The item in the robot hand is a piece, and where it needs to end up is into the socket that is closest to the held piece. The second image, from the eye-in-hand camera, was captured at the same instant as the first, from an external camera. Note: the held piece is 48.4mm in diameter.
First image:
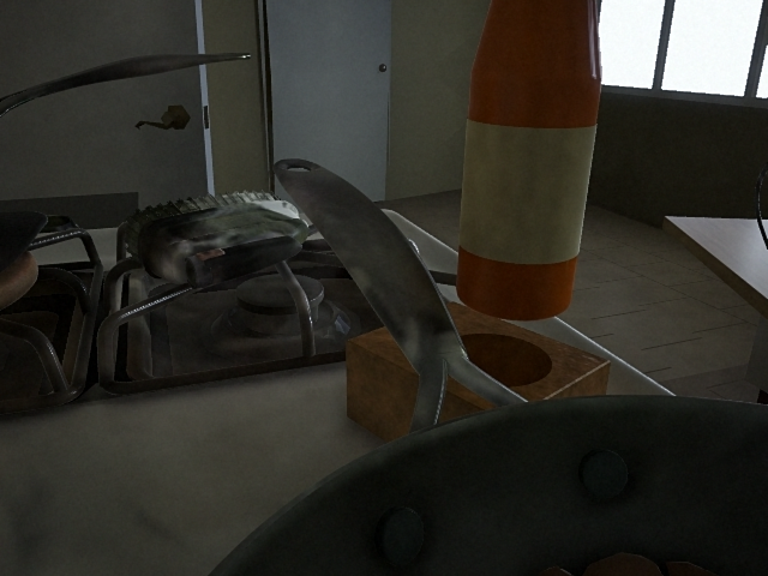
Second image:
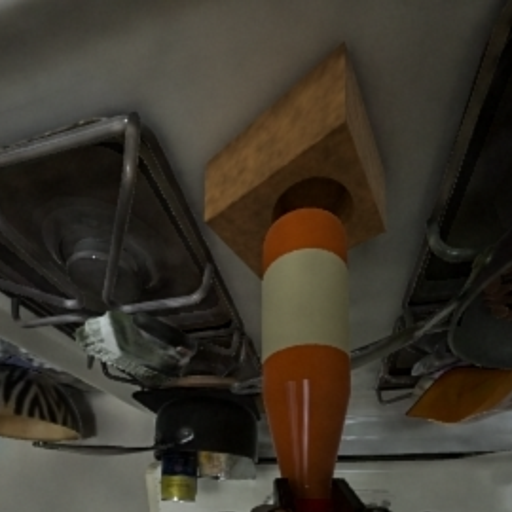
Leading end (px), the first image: (511, 300)
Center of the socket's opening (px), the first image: (492, 358)
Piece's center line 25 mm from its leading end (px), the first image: (517, 244)
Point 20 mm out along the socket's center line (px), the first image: (495, 315)
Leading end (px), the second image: (304, 243)
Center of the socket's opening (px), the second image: (311, 219)
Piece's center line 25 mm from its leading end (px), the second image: (304, 283)
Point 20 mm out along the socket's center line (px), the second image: (311, 249)
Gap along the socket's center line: 0.0237 m
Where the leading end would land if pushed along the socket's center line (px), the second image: (304, 206)
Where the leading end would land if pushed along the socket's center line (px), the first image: (507, 351)
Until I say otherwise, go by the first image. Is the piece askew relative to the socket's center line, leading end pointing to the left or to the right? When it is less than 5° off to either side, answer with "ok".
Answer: ok
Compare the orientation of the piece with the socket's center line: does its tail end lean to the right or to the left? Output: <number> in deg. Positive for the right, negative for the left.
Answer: 1.0
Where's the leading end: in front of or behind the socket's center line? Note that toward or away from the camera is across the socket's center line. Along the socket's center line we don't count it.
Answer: Behind
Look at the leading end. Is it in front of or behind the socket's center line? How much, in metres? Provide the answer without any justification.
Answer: 0.0083 m behind
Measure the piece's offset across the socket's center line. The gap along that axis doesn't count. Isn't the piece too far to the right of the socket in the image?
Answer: Yes
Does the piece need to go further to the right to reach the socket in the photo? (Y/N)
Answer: N
